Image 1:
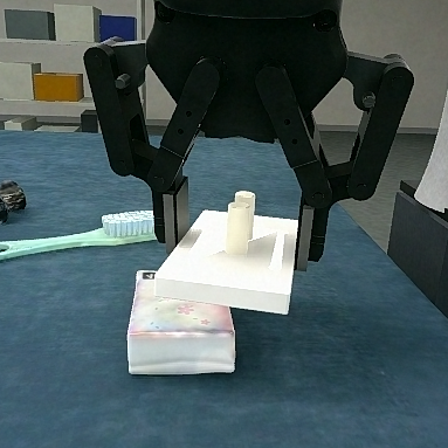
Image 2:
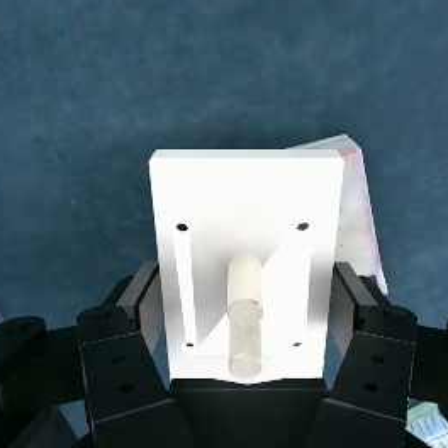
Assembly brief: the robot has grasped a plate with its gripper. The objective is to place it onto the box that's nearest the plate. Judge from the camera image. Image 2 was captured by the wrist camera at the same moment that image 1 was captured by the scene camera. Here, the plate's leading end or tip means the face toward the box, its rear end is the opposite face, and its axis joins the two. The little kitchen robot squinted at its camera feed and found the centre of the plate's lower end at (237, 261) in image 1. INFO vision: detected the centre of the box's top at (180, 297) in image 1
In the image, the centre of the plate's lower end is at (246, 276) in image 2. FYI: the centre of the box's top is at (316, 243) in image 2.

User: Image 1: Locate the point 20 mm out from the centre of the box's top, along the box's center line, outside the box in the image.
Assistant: (181, 263)

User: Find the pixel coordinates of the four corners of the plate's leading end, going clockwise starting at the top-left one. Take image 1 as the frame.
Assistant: (203, 225), (298, 235), (287, 315), (153, 296)

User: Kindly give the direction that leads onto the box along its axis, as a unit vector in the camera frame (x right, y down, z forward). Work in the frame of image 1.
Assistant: [-0.04, 0.95, 0.31]

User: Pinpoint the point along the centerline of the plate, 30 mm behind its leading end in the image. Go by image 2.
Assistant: (246, 332)

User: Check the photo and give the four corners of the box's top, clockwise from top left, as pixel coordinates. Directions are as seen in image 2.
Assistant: (233, 181), (363, 146), (388, 296), (277, 322)

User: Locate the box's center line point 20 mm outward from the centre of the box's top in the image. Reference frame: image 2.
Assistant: (325, 269)

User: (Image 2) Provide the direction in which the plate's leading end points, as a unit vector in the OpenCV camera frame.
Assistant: [-0.01, -0.41, 0.91]

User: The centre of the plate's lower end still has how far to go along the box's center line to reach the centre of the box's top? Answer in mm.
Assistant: 24.8 mm

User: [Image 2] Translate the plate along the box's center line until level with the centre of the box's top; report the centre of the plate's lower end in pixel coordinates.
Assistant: (245, 243)

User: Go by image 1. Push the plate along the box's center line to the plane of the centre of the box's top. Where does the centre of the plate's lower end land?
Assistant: (235, 303)

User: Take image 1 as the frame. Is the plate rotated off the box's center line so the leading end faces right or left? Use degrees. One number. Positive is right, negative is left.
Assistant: -1

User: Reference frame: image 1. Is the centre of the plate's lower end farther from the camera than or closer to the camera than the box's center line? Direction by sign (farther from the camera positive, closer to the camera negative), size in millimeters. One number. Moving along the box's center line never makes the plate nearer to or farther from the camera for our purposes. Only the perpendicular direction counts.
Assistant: -6.3

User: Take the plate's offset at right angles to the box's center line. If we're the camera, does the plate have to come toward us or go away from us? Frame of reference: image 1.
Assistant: away from us

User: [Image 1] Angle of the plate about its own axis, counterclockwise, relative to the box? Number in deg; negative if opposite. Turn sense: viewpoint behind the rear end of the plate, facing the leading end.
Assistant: -16

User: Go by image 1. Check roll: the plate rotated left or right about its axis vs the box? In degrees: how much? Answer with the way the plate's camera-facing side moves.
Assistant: left, 16 degrees

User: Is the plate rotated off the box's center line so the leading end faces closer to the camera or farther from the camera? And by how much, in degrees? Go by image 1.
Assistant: farther, 1 degree

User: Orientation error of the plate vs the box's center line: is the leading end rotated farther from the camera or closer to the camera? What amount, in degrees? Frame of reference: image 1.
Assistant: farther, 1 degree

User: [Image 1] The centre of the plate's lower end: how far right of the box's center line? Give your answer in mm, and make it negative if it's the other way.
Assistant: 29.8

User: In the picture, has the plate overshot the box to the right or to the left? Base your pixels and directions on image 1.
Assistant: It has overshot to the right.

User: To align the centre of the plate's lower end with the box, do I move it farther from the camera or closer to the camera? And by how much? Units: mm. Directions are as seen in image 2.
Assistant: farther, 6.2 mm

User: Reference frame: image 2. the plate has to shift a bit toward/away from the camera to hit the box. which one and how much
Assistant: away, 6.2 mm
